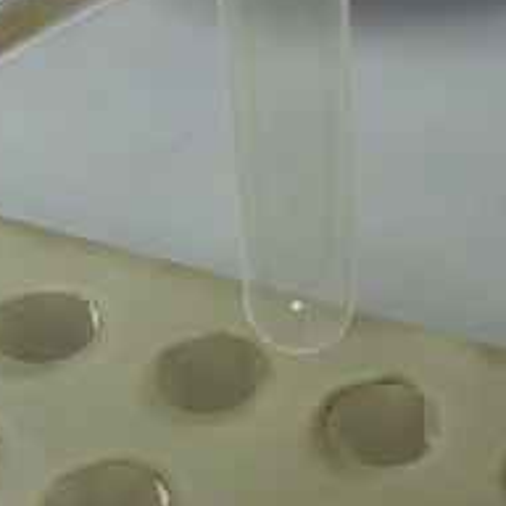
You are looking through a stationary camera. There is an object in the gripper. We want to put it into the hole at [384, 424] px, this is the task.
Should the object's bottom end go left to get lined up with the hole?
no
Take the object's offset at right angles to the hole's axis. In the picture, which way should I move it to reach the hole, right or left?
right
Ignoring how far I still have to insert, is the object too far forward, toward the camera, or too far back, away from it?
It's too far back.
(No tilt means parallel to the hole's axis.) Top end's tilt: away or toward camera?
away
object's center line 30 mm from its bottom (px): (287, 68)
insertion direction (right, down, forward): [-0.01, 0.65, 0.76]
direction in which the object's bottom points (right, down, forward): [0.01, 0.75, 0.66]
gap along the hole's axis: 0.0075 m
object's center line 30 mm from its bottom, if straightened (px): (288, 90)
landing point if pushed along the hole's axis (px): (305, 394)
